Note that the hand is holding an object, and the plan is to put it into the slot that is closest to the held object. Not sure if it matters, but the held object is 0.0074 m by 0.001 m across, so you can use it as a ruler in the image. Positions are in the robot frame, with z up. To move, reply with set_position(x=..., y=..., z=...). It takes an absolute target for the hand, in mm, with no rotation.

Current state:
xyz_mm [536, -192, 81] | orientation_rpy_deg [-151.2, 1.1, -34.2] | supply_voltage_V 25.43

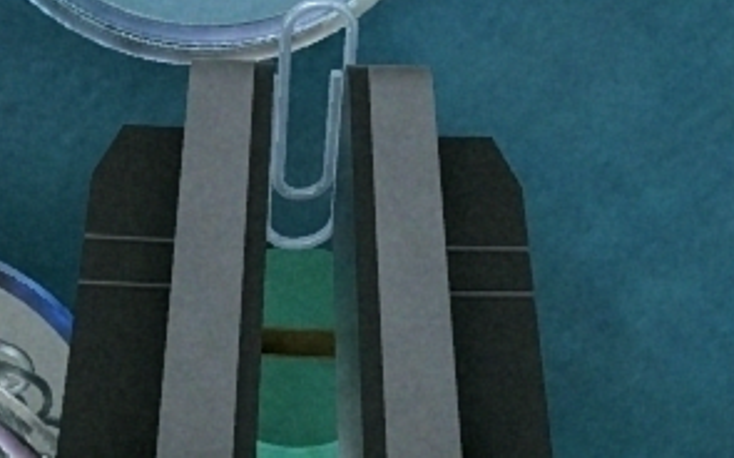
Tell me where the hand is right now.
[536, -192, 81]
